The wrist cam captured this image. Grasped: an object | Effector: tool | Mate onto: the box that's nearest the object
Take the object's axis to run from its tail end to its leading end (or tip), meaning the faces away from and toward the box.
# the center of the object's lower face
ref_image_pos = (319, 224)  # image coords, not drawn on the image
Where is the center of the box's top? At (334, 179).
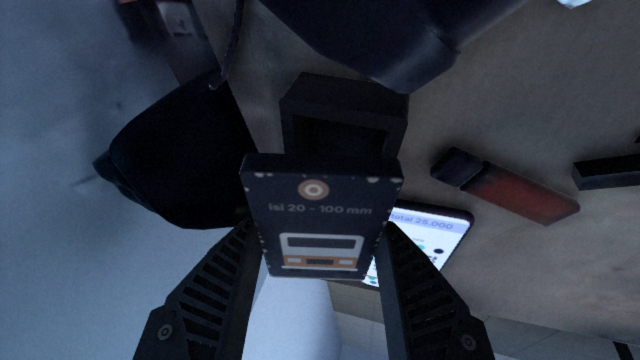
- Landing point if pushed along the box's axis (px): (333, 182)
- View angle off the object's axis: 57°
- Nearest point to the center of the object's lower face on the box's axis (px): (320, 222)

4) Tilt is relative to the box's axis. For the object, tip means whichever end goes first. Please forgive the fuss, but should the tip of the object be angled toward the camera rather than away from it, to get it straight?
Yes

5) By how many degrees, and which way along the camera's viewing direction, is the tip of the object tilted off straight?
3° away from the camera

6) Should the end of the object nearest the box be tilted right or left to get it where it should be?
right
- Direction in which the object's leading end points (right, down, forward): [0.03, -0.73, 0.68]

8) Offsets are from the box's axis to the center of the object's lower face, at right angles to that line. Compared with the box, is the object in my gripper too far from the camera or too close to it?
It's too far from the camera.

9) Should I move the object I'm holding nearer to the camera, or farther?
I should move it nearer.
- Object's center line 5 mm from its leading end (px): (319, 233)
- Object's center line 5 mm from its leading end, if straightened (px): (316, 233)

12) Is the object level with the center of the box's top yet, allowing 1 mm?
No
